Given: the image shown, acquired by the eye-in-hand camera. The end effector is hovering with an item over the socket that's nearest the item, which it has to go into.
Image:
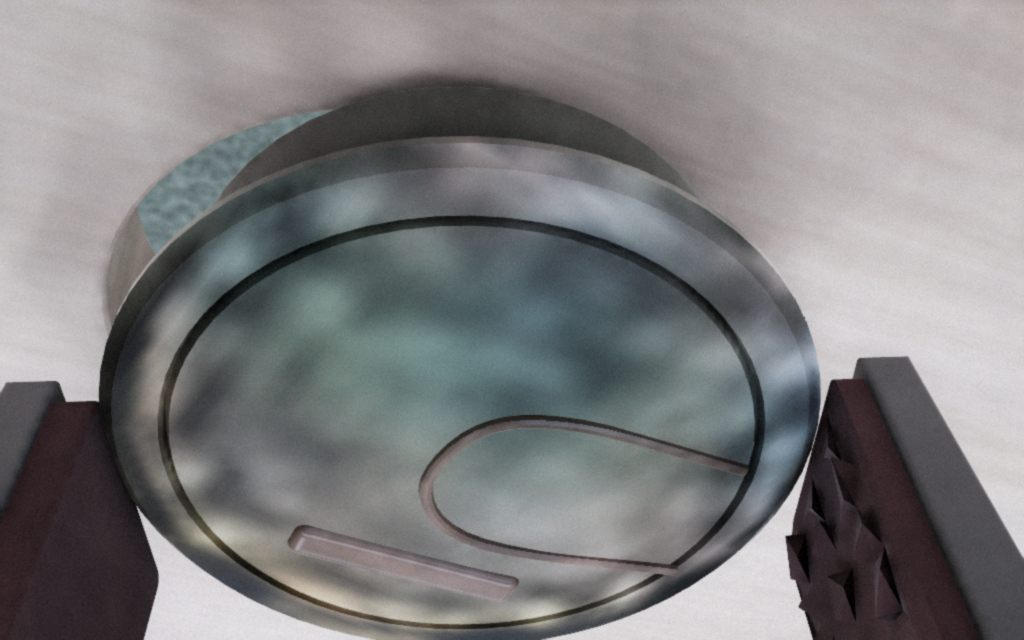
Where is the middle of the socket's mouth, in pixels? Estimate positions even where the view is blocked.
[376, 327]
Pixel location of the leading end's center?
[461, 323]
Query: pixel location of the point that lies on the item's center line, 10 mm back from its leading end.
[461, 413]
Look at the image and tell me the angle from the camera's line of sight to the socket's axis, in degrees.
46
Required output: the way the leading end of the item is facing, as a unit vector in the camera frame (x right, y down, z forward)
[-0.03, -0.66, 0.75]
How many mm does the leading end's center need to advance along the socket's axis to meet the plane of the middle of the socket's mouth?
6 mm
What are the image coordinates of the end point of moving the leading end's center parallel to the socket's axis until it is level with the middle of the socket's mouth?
[458, 273]
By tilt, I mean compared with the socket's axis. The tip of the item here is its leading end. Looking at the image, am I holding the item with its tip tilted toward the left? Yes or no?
No
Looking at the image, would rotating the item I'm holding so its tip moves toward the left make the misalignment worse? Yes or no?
No
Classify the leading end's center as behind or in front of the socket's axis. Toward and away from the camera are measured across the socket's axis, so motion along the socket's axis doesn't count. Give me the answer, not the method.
In front
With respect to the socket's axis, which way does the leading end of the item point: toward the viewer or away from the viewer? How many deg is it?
5 deg away
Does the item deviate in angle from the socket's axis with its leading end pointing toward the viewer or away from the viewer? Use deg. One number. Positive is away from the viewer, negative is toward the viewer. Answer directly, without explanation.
+5
